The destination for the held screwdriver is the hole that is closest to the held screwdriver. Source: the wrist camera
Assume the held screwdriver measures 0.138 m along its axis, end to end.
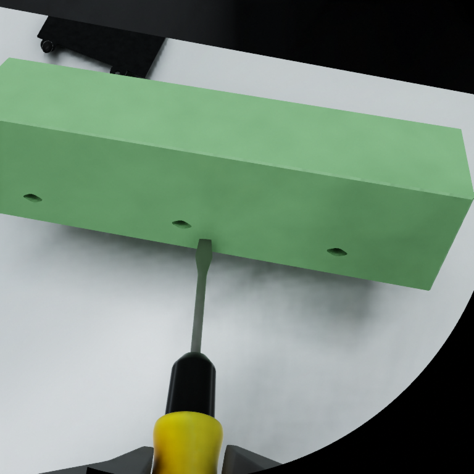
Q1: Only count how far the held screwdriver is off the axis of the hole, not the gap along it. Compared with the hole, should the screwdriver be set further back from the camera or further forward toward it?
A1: Further forward

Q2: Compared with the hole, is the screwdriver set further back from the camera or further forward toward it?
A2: Further back

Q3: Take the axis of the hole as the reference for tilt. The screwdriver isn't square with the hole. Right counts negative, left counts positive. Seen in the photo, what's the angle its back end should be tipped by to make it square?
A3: 9°

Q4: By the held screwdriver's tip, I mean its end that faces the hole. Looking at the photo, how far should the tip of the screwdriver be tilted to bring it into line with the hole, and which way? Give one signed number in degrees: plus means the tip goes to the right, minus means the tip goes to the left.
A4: 9°
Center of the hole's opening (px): (181, 224)
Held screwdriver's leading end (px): (205, 239)
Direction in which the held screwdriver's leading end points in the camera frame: [0.02, -0.71, 0.71]
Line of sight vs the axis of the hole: 45°
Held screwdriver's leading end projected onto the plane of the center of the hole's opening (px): (206, 235)
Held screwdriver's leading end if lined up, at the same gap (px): (180, 228)
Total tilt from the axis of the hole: 9°
